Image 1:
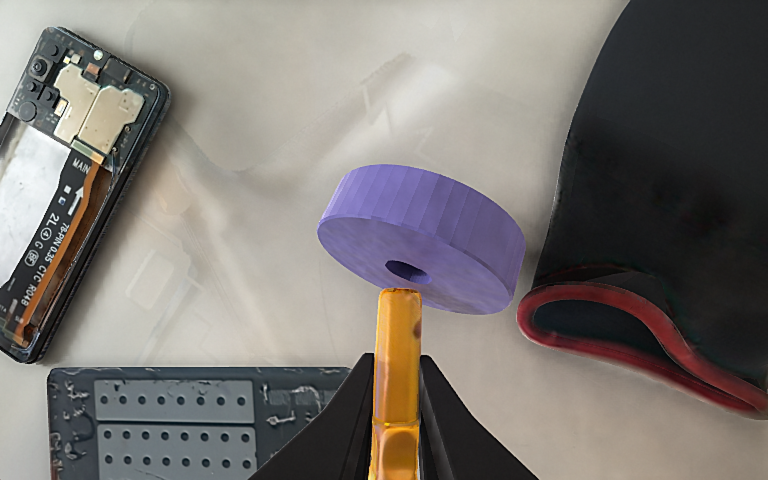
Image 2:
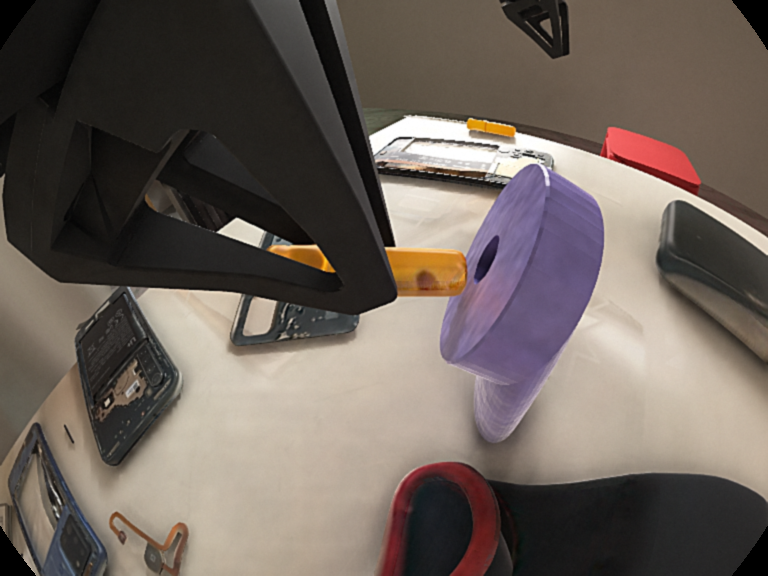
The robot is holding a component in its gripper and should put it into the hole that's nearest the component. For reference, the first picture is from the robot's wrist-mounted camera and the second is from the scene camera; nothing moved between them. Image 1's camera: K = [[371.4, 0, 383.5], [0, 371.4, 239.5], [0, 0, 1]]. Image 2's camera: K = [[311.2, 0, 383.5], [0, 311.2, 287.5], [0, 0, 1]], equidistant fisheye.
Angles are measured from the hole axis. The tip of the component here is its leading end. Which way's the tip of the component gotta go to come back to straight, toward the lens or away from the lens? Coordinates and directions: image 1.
Away
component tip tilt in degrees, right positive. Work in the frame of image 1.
-19
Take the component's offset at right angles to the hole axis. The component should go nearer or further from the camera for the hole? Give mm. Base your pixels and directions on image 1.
Nearer, 8.5 mm.
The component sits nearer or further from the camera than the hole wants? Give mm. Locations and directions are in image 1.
Further, 8.5 mm.
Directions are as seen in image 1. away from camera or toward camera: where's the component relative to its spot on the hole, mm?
away from camera, 8.5 mm
